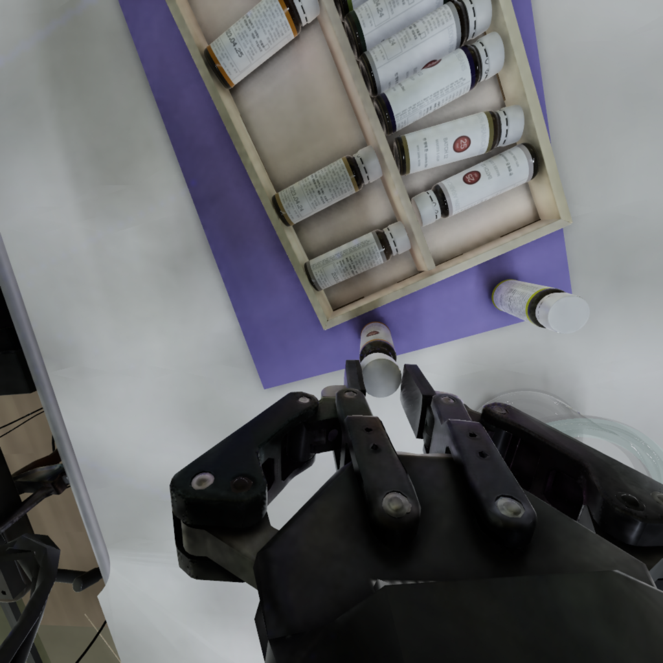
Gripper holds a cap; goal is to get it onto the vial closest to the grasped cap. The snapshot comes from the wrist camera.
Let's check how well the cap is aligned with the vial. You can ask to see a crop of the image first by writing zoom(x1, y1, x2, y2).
zoom(330, 300, 430, 400)
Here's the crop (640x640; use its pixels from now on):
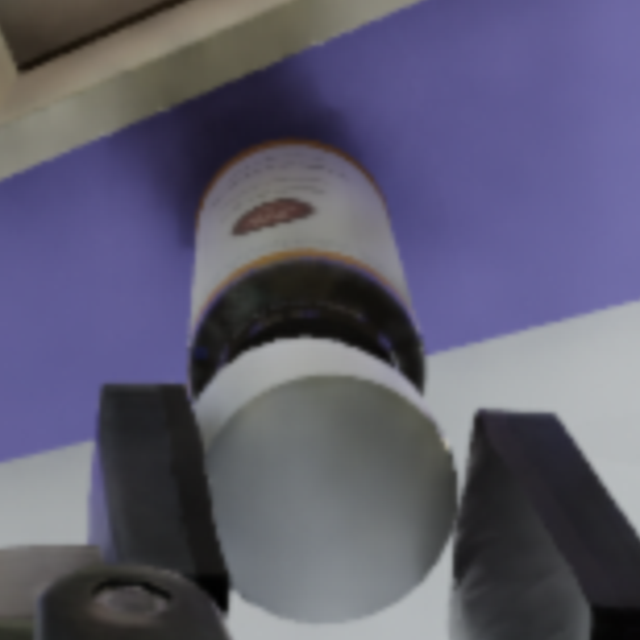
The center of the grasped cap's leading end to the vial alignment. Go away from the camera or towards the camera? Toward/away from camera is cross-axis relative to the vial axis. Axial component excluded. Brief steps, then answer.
Leading end at (302, 452), vial at (309, 406)
Gap along the axis ≈ 21.8 mm
Pushed straight on, it lands at (295, 370)
Its miss has a component of 37.0 px towards the camera
Scale that way ≈ 9.74 px/mm
Offset = 37.0 / 9.74 = 3.8 mm
Final answer: away
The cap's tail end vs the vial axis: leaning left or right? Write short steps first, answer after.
Leading end at (302, 452)
10 mm back along its center line: (320, 488)
If it were straight, that would be at (306, 497)
The difference has a component of 14.6 px right
At about 12.42 px/mm, that's 14.6 / 12.42 = 1.2 mm
Its tail end leans asin(1.2 / 10) = 7° that way, so its leading end points left
Final answer: right
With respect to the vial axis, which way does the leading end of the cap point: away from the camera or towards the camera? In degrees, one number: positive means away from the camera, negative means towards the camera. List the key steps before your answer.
Leading end at (302, 452)
10 mm back along its center line: (320, 488)
If it were straight, that would be at (306, 497)
The difference has a component of 8.2 px towards the camera
At about 11.43 px/mm, that's 8.2 / 11.43 = 0.7 mm
Its tail end leans asin(0.7 / 10) = 4° that way, so its leading end points away from the camera
Final answer: 4
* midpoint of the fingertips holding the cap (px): (304, 500)
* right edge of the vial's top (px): (405, 398)
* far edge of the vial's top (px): (317, 494)
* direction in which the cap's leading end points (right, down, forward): [0.00, -0.17, 0.99]
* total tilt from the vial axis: 8°
